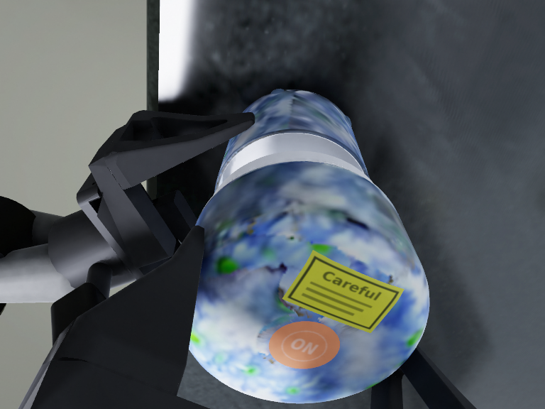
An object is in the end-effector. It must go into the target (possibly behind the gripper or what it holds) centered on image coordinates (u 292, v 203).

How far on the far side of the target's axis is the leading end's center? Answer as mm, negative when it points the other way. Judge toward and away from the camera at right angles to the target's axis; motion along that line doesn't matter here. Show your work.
Leading end at [295, 234], target at [292, 203]
Gap along the axis ≈ 46.2 mm
Pushed straight in, it lands at [294, 181]
Its miss has a component of 21.3 px to the near side
Scale that way ≈ 1.55 px/mm
Offset = 21.3 / 1.55 = 13.7 mm
=> -13.7
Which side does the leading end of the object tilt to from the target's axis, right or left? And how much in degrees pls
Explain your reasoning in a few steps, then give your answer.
Leading end at [295, 234]
50 mm back along its center line: [302, 319]
If it were straight, that would be at [297, 321]
The difference has a component of 4.4 px right
At about 2.89 px/mm, that's 4.4 / 2.89 = 1.5 mm
Its tail end leans asin(1.5 / 50) = 2° that way, so its leading end points left
=> Left, 2°
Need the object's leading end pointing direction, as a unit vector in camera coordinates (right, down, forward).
[0.00, -0.53, 0.85]
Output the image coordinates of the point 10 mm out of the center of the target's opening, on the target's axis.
[292, 213]
